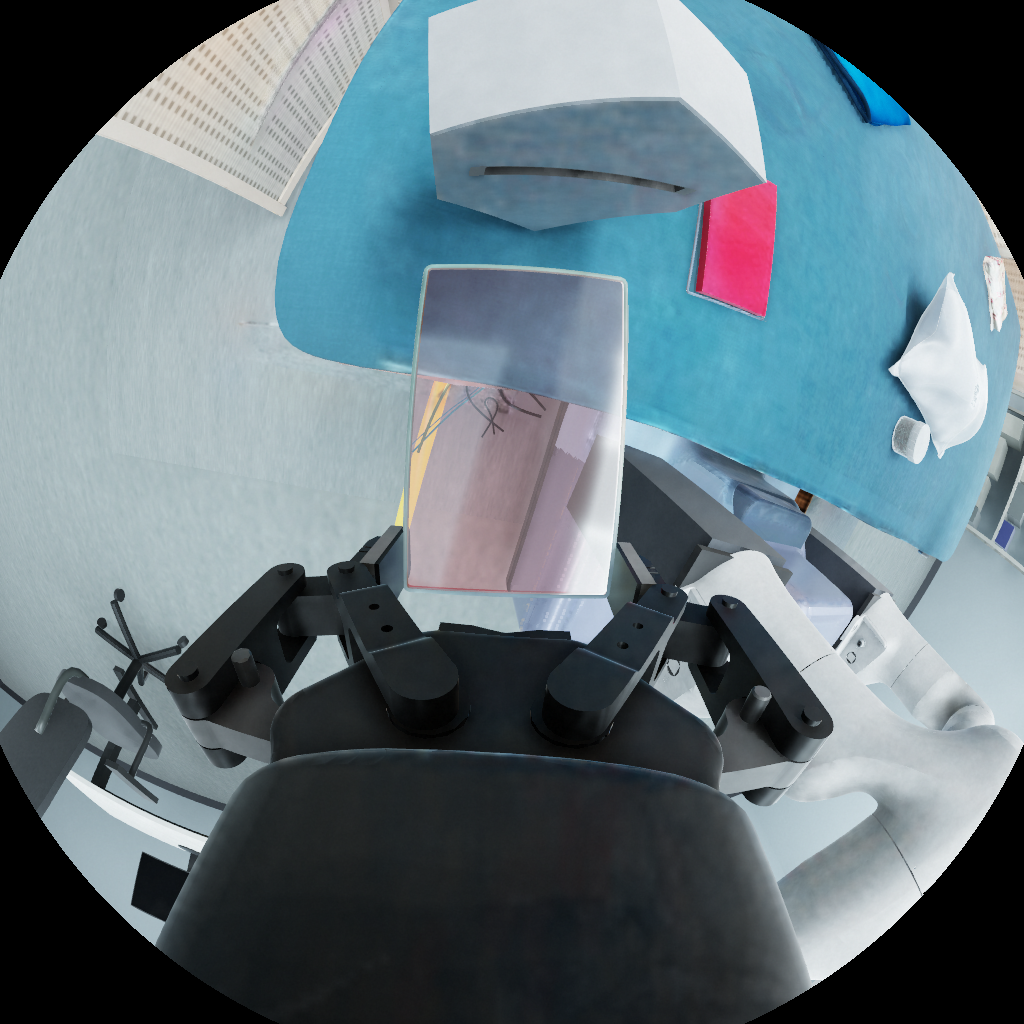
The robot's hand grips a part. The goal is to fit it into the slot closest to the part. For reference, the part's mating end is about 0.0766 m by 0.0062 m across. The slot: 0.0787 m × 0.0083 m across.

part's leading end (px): [525, 267]
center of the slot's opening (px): [590, 175]
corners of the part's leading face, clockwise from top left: [425, 263], [625, 275], [621, 281], [428, 269]
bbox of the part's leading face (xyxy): [425, 263, 625, 281]
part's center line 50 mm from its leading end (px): [517, 396]
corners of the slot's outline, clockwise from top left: [485, 166], [686, 187], [675, 192], [483, 174]
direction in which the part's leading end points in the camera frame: [0.06, -0.98, -0.19]
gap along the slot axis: 39 mm
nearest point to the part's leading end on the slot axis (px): [596, 267]
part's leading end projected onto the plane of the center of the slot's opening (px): [519, 174]
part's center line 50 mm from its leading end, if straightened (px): [531, 394]
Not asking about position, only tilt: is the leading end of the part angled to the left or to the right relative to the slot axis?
right
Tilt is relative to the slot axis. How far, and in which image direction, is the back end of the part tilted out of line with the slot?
4° to the left
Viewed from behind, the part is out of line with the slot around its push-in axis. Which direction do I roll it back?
Clockwise
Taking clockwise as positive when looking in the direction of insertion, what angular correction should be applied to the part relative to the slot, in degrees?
9°
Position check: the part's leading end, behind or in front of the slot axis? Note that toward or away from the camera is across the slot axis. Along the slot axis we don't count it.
in front
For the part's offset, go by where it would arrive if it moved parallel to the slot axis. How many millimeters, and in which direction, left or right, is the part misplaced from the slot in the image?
26 mm, left
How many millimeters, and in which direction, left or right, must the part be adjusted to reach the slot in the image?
26 mm, right
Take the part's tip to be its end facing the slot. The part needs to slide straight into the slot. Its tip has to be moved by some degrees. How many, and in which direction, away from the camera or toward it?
18 degrees, toward the camera.
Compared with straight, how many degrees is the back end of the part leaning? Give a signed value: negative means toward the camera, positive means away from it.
-18°
